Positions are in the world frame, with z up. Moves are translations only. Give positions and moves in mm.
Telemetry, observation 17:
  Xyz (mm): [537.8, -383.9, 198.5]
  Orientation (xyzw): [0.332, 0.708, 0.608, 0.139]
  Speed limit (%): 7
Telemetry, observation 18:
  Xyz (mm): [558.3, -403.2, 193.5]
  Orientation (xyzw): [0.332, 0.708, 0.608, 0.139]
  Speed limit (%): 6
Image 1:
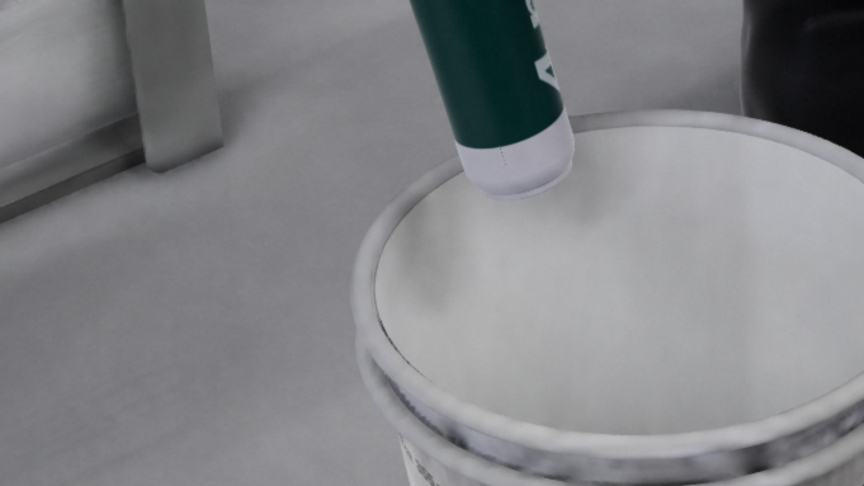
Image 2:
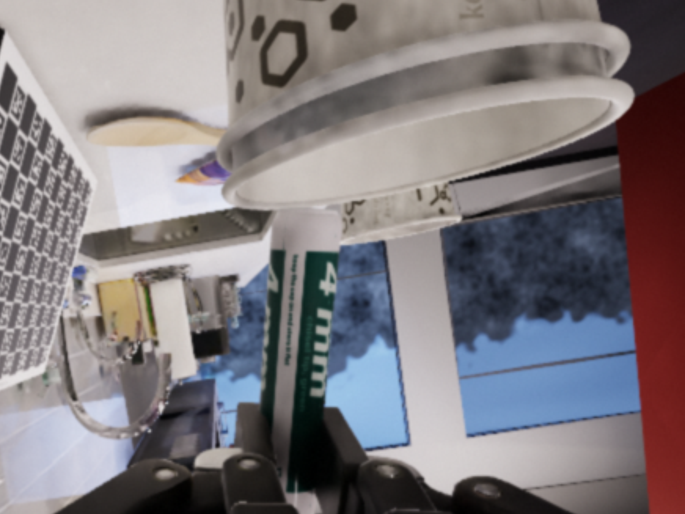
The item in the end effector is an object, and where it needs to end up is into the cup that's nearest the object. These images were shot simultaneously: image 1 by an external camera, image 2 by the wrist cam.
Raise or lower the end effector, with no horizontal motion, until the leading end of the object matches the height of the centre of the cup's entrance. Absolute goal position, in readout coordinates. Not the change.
[558.3, -403.2, 187.5]

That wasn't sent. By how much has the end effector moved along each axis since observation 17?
[20.5, -19.3, -5.0]

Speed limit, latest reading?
6%
